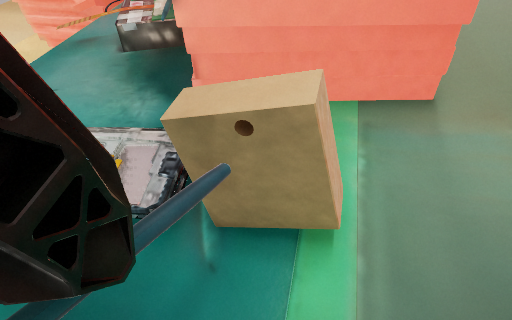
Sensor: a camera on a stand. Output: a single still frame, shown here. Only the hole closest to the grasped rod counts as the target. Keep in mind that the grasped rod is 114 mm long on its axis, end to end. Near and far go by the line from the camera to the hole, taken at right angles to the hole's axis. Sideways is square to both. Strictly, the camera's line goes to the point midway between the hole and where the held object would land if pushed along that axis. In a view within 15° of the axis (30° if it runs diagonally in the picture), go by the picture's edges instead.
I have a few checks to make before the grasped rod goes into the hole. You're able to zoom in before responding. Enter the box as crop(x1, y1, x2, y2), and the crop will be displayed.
crop(130, 110, 280, 260)
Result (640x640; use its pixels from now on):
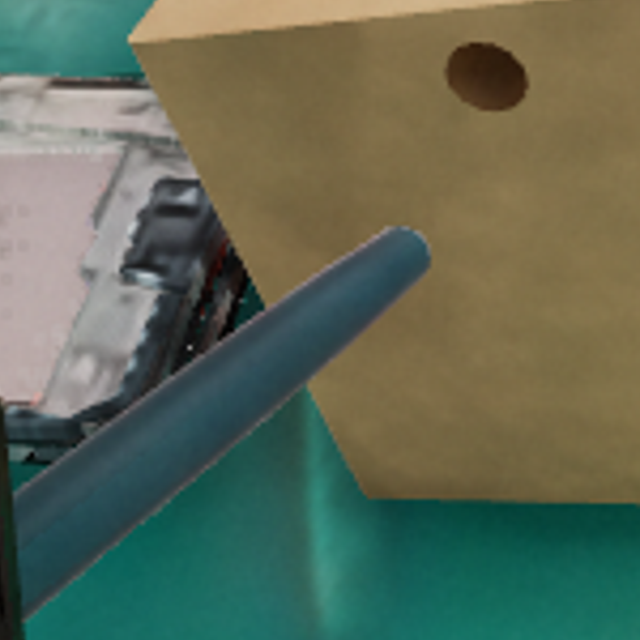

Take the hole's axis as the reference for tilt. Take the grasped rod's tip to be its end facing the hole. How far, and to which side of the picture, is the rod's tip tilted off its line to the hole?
18° to the right

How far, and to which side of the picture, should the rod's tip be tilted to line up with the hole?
18° to the left

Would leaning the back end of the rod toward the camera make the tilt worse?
Yes

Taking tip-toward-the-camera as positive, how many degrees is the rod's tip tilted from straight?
-8 degrees
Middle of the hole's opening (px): [486, 77]
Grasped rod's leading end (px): [411, 247]
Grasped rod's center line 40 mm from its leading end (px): [85, 504]
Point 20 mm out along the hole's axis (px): [426, 209]
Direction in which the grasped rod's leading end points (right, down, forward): [0.47, -0.40, 0.79]
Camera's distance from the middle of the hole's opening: 14.8 cm
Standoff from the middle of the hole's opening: 25 mm
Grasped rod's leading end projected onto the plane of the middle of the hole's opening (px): [488, 78]
